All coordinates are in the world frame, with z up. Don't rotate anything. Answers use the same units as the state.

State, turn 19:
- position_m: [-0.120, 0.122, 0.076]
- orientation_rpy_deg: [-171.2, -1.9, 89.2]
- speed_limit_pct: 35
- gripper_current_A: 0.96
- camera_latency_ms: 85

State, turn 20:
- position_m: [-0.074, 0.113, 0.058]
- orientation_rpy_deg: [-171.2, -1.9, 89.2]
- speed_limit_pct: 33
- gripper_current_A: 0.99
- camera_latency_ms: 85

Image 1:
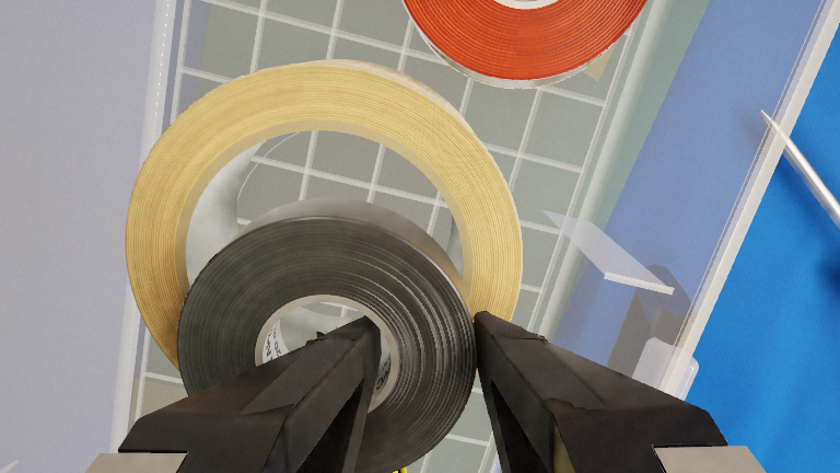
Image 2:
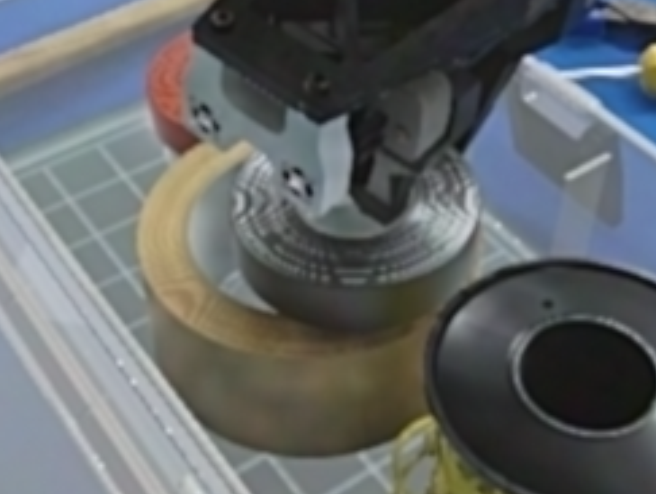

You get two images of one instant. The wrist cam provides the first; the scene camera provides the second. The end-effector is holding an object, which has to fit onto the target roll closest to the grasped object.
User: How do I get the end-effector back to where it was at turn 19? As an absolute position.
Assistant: [-0.120, 0.122, 0.076]

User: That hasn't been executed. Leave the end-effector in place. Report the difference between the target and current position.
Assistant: [0.000, 0.000, 0.000]
